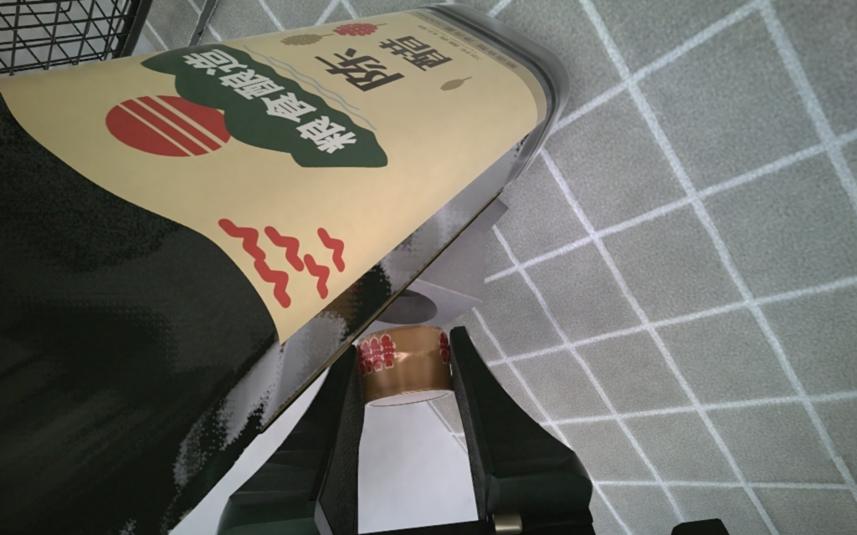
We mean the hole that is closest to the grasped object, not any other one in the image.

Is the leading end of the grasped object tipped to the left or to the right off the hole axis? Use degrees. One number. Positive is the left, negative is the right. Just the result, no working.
14.6

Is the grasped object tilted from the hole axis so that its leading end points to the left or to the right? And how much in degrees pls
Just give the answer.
Left, 14.6 degrees

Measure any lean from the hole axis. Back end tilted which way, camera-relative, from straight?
Away from the camera.

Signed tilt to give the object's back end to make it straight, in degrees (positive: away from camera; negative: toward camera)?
-5.5°

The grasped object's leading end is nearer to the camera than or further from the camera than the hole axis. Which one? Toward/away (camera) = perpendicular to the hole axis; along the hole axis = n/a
Nearer

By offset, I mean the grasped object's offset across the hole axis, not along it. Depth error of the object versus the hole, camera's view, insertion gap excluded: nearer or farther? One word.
nearer
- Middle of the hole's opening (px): (393, 306)
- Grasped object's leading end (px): (401, 338)
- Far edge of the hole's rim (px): (391, 323)
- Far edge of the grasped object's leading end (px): (398, 348)
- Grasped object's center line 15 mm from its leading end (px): (407, 378)
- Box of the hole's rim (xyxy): [349, 286, 437, 324]
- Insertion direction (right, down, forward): [0.09, -0.86, 0.50]
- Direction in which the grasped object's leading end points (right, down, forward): [-0.15, -0.91, 0.39]
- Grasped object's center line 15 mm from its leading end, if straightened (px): (396, 377)
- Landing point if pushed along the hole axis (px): (406, 302)
